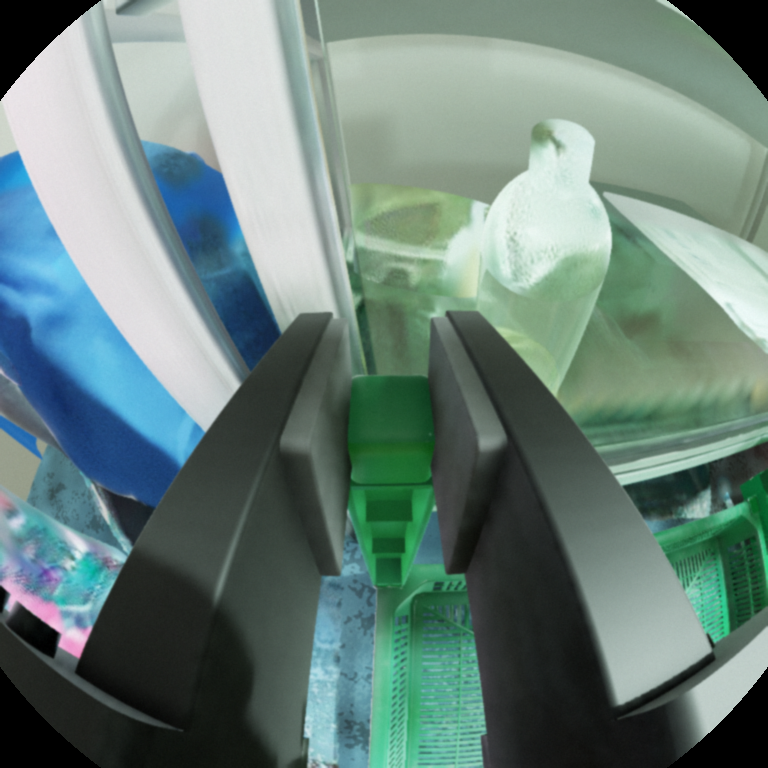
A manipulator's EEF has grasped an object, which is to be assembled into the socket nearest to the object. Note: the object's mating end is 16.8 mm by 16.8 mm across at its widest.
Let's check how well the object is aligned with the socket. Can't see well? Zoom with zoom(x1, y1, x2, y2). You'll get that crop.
zoom(350, 510, 450, 610)
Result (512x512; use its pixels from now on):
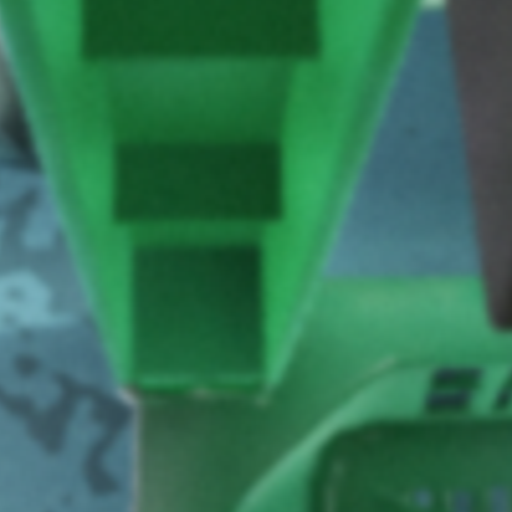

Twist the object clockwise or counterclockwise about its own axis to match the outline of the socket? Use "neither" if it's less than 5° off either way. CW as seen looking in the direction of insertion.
neither

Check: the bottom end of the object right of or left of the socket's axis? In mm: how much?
0 mm

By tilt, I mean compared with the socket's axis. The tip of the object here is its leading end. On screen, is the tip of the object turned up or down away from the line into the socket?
down

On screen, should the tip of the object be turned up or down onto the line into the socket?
up
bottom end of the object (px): (196, 329)
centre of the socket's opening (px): (198, 331)
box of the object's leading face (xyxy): [136, 272, 258, 386]
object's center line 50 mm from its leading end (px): (197, 264)
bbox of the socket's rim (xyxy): [131, 268, 264, 393]
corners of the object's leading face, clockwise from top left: (136, 274), (255, 272), (258, 384), (136, 386)
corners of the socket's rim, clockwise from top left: (137, 268), (264, 271), (260, 393), (131, 389)
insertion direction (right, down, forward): [0.09, 0.61, 0.78]
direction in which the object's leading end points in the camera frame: [0.01, 0.67, 0.74]
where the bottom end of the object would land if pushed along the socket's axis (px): (197, 330)
